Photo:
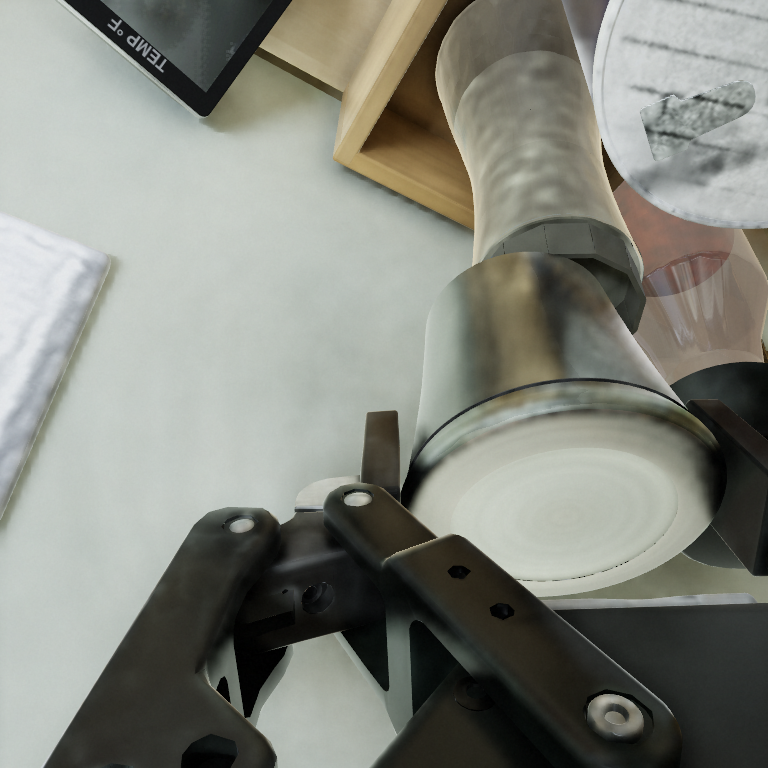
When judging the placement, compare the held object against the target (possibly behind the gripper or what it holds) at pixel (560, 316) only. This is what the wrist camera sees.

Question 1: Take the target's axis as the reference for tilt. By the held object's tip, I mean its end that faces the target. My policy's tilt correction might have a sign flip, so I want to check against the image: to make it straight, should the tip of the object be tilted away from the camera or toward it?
The tip should be tilted toward the camera.
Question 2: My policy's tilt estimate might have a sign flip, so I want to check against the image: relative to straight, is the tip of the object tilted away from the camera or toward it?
The tip is tilted away from the camera.
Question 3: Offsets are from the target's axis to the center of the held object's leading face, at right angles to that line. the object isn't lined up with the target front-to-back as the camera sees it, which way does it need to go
back, away from the camera
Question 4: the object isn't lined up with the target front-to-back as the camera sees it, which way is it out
forward, toward the camera
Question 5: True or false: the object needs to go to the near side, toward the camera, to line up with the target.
False
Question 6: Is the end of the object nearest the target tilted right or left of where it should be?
left
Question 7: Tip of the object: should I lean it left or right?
Right.
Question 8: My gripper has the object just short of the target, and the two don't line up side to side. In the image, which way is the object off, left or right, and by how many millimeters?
Left, 11.8 mm
